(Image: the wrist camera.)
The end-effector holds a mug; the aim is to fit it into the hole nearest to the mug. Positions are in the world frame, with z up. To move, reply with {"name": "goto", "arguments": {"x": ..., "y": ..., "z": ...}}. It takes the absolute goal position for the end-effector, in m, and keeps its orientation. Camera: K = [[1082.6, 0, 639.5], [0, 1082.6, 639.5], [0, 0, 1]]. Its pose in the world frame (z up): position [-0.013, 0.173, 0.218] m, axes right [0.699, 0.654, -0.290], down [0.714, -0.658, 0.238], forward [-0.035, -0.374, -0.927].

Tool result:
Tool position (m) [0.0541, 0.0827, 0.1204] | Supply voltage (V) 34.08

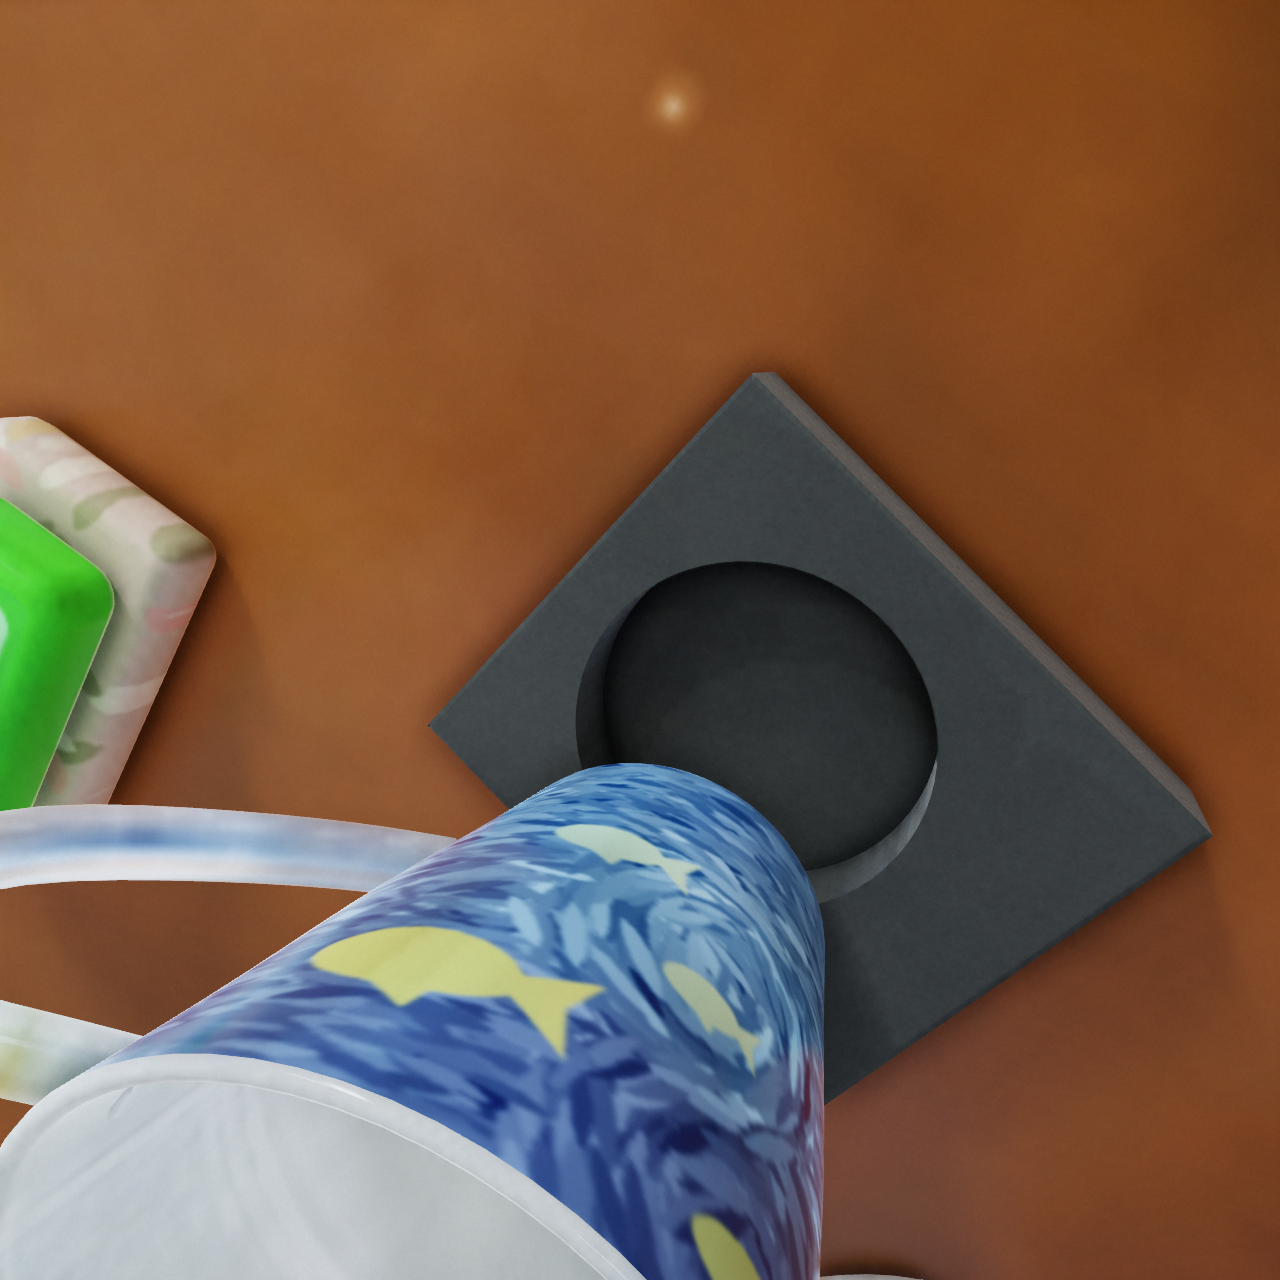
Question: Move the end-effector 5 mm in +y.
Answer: {"name": "goto", "arguments": {"x": 0.0541, "y": 0.0877, "z": 0.1204}}
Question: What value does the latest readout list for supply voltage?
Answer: 34.08 V
